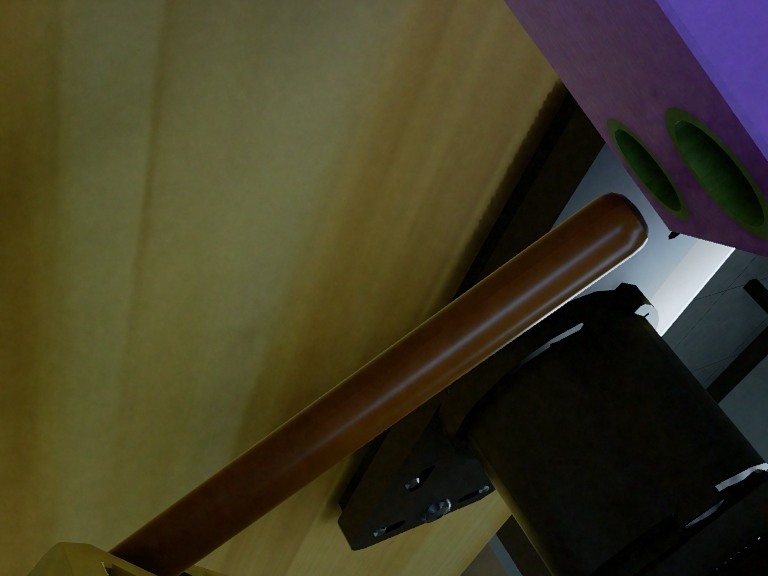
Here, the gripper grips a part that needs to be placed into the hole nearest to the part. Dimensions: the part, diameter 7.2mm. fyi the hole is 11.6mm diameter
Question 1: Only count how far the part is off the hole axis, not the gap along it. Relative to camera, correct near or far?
Far

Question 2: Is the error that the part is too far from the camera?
No

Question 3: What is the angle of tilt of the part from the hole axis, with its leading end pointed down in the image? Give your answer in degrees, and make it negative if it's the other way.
1

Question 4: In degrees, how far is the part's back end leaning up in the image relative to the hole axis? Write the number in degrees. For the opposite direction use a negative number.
1

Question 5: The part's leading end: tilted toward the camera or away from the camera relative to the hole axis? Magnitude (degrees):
0°

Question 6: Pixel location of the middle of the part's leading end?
(637, 210)

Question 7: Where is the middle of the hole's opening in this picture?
(647, 170)

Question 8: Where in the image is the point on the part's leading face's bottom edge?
(656, 236)

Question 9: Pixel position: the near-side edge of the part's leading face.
(642, 207)

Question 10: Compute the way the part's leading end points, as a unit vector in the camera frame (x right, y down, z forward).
[0.80, -0.59, -0.11]

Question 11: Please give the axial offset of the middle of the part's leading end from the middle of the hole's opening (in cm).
0.46 cm

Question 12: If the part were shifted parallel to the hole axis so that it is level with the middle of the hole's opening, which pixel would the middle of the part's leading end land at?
(673, 184)
